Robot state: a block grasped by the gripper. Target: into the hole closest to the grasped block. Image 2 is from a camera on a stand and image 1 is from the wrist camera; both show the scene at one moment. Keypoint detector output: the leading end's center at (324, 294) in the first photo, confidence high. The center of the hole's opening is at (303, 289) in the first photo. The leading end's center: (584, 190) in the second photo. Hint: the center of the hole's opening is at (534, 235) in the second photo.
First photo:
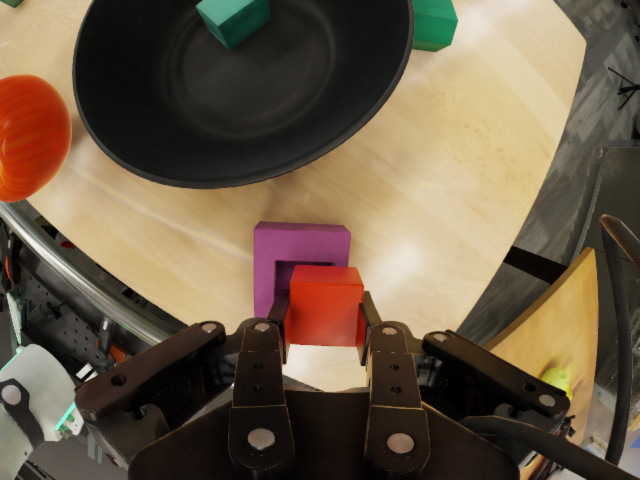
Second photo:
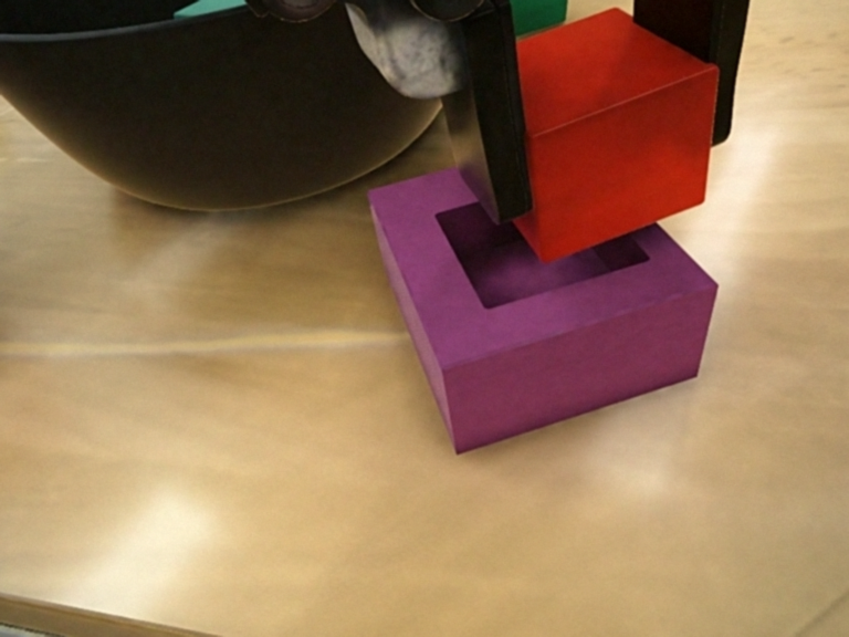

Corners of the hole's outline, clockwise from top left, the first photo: (274, 260), (335, 262), (331, 317), (273, 315)
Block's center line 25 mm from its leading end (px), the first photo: (325, 315)
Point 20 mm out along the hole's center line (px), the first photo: (304, 305)
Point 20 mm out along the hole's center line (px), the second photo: (532, 148)
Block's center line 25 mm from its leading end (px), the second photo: (578, 72)
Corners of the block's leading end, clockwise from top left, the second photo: (480, 178), (618, 128), (707, 204), (543, 266)
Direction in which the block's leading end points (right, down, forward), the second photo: [0.21, 0.68, 0.70]
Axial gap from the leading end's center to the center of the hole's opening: 6.9 mm
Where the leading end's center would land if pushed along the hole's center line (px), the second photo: (583, 218)
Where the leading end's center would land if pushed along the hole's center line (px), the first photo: (323, 289)

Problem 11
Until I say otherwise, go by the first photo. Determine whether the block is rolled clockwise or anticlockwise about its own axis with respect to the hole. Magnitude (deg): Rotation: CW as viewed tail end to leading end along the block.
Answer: Anticlockwise, 1 degree

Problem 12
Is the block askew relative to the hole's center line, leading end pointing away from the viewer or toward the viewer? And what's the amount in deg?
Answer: Away, 1 degree

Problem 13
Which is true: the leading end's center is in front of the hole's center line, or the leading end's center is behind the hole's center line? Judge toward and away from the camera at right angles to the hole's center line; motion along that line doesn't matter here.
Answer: Behind

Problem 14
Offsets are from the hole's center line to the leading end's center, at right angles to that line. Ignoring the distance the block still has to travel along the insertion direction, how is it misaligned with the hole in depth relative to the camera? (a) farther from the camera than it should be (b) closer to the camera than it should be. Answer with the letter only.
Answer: a

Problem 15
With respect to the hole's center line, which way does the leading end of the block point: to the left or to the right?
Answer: Right

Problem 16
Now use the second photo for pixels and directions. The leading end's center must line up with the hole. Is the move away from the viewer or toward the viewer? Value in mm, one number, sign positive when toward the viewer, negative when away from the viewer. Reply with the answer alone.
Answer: +5.3

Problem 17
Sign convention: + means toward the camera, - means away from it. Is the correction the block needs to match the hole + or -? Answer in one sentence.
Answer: The correction is +.

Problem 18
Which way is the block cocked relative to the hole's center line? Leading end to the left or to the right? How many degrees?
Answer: Right, 4 degrees

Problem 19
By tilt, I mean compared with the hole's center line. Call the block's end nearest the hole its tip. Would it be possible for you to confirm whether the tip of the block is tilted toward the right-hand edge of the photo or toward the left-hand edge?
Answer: It is tilted toward the right-hand edge.
